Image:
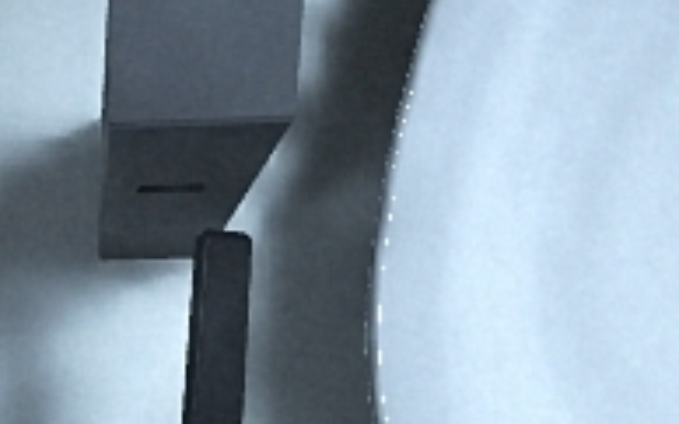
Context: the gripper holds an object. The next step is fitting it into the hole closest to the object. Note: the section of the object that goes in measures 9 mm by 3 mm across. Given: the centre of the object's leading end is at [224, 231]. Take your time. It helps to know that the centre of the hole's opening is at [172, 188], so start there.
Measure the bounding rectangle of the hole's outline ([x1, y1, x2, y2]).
[137, 183, 208, 193]
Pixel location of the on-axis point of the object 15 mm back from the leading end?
[217, 340]
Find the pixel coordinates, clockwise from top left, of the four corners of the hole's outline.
[138, 185], [208, 183], [205, 191], [137, 193]
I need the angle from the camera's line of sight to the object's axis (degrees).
77.8°
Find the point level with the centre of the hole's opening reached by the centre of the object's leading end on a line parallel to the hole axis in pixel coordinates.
[227, 179]
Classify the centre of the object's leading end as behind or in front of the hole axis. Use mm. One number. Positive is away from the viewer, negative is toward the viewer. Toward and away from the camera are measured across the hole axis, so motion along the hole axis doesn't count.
-2.9
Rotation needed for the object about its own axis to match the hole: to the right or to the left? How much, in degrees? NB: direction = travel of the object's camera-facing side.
Left, 24.7°
